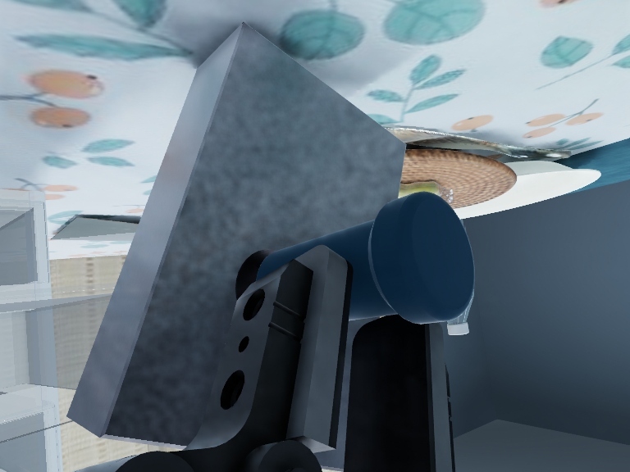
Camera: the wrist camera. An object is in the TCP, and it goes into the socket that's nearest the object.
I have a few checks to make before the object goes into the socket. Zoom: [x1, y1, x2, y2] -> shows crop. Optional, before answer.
[150, 110, 460, 420]
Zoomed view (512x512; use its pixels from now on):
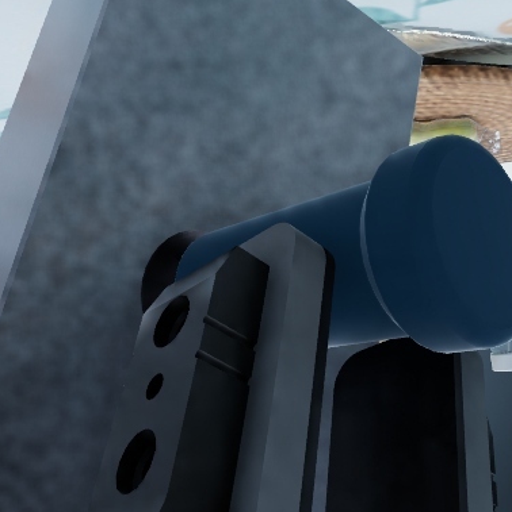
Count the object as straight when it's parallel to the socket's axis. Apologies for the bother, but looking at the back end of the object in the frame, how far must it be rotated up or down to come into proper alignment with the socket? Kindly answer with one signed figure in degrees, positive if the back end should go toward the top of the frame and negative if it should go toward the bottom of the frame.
-4°
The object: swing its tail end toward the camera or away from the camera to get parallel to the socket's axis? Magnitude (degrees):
Toward, 6 deg
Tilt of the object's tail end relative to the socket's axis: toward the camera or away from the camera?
Away
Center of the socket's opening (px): (200, 296)
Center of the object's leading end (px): (225, 295)
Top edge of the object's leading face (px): (215, 231)
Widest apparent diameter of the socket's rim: 134 px
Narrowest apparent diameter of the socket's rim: 112 px
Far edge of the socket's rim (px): (253, 289)
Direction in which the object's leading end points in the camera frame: [-0.69, 0.23, 0.68]
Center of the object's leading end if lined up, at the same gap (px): (224, 293)
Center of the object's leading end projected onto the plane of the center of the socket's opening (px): (202, 298)
